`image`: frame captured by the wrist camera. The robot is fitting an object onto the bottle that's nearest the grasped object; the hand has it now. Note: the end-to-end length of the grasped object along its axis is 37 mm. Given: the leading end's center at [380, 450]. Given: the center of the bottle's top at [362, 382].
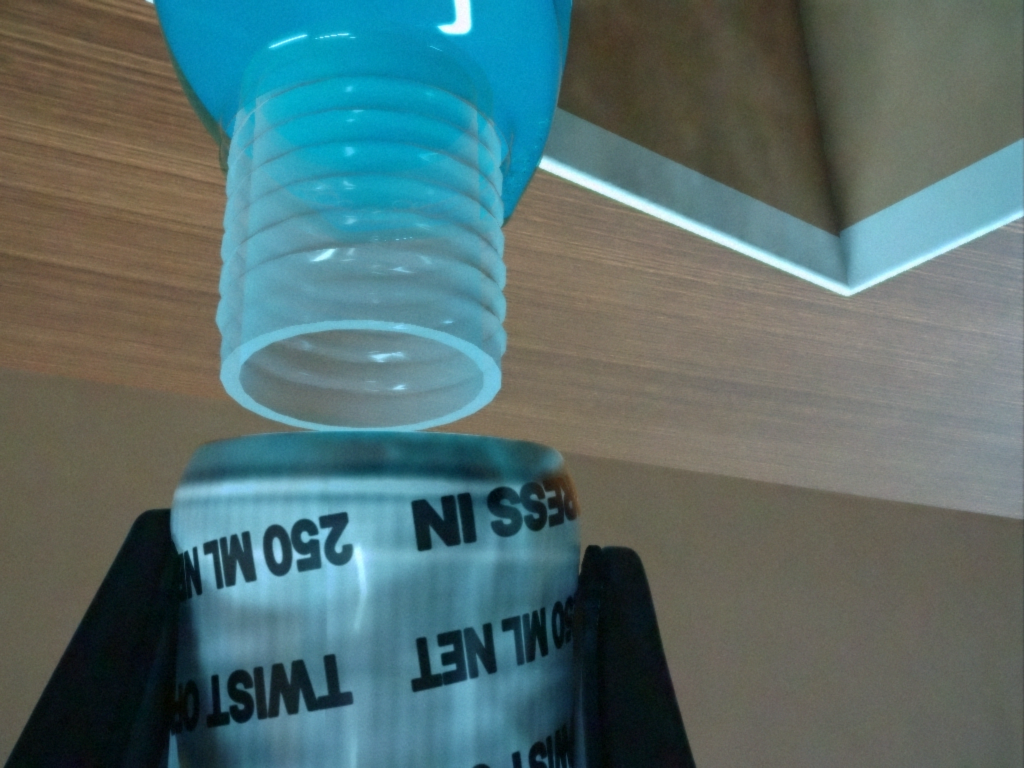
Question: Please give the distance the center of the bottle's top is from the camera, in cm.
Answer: 10.4 cm
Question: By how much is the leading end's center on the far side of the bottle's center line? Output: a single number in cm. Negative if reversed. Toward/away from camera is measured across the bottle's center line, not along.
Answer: 0.03
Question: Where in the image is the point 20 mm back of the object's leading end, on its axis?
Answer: [376, 698]
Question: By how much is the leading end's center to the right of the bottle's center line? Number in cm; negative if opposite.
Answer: 0.16
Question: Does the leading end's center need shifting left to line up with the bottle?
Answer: Yes
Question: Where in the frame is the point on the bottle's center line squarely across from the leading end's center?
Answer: [361, 449]
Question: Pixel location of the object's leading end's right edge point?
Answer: [567, 453]
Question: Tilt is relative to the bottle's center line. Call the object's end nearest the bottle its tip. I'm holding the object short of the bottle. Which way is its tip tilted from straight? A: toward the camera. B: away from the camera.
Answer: A
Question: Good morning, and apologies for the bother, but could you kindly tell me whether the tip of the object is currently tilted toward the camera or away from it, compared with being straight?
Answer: Toward
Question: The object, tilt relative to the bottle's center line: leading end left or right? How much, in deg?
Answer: 0°
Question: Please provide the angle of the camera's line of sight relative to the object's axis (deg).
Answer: 84°
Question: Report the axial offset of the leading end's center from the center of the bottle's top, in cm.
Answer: 0.60 cm
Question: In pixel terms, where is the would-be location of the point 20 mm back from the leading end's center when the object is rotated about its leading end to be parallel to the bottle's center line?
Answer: [378, 696]
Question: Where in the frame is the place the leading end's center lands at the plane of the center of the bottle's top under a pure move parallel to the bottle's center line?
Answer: [381, 384]
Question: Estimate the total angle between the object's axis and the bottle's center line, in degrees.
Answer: 15°
